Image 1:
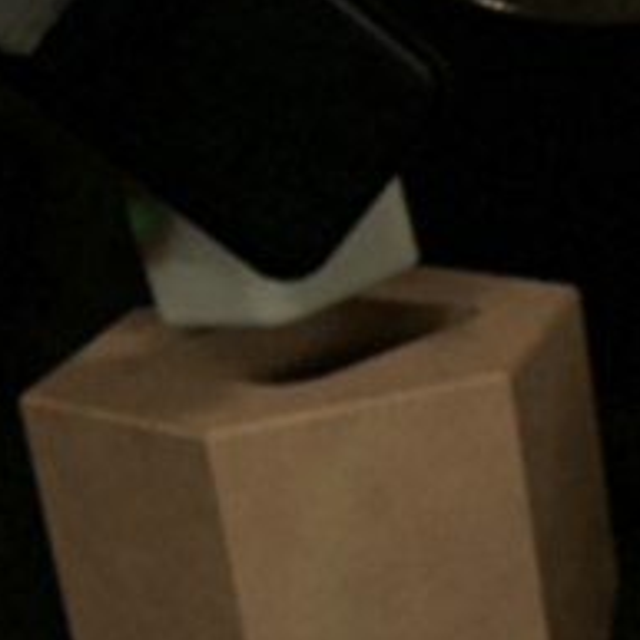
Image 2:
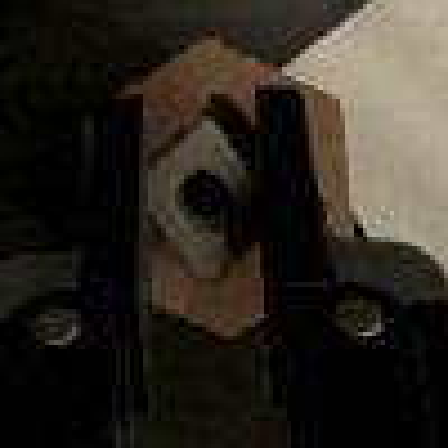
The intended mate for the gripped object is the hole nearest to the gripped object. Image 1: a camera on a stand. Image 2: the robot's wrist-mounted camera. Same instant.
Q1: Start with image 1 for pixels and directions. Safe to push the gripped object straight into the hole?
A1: Not yet. Swing the gripped object's rear end 5 degrees right, pivoting on its leading end. Then slide it straight in.
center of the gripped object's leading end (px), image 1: (292, 296)
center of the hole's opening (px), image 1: (307, 338)
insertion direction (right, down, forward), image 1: [0.10, 0.92, 0.38]
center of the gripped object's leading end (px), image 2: (204, 190)
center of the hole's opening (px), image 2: (217, 186)
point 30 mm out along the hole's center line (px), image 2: (223, 188)
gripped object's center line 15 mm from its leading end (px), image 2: (203, 200)
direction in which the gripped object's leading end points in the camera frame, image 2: [0.03, -0.04, 1.00]
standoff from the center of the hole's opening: 3.2 mm
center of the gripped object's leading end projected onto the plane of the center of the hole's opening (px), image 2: (204, 189)
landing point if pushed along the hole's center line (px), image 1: (299, 333)
